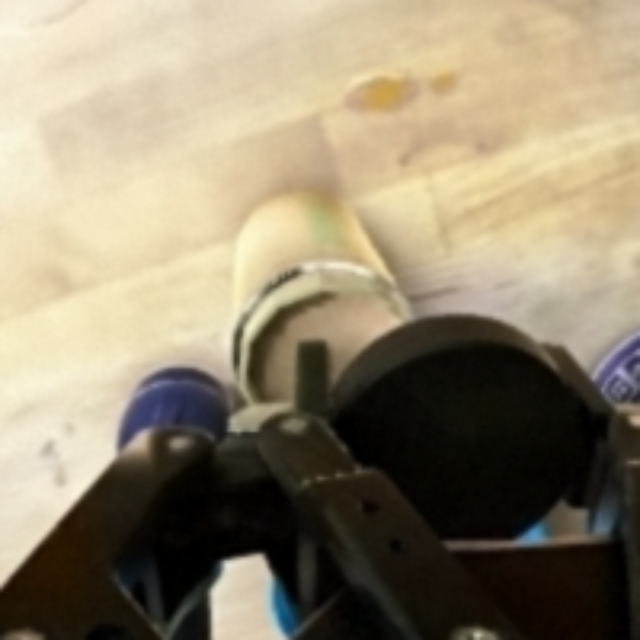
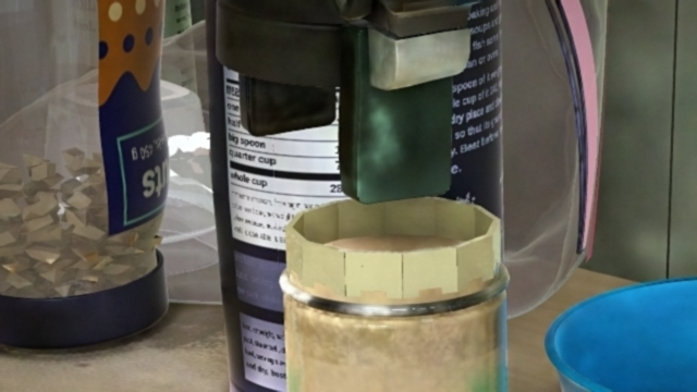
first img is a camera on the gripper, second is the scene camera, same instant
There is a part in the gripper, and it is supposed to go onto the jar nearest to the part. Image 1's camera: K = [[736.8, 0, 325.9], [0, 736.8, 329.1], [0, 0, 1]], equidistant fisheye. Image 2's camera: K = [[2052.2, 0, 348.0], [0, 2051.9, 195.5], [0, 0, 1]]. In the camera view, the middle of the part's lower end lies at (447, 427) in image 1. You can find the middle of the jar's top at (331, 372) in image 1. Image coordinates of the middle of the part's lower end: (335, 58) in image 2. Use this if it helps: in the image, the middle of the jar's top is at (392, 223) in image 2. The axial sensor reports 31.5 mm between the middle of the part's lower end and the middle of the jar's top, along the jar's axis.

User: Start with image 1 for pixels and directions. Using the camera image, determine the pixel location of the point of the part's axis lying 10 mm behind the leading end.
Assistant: (455, 454)

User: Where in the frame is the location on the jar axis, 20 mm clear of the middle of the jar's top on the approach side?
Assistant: (341, 414)

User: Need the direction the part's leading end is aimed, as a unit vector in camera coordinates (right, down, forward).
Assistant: [-0.02, -0.40, 0.92]

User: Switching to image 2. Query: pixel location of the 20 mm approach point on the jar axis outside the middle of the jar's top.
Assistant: (391, 129)

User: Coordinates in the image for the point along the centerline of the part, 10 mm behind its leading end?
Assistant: (336, 12)

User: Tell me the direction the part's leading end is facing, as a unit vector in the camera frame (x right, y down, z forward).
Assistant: [-0.02, 0.95, 0.32]

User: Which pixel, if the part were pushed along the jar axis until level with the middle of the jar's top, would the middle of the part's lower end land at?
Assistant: (338, 202)

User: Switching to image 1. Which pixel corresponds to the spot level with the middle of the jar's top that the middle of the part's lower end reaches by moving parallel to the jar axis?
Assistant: (415, 360)

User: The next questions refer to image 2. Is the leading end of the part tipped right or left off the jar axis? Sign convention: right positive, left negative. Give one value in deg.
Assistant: -2

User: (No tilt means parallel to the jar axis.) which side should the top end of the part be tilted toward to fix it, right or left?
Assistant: left
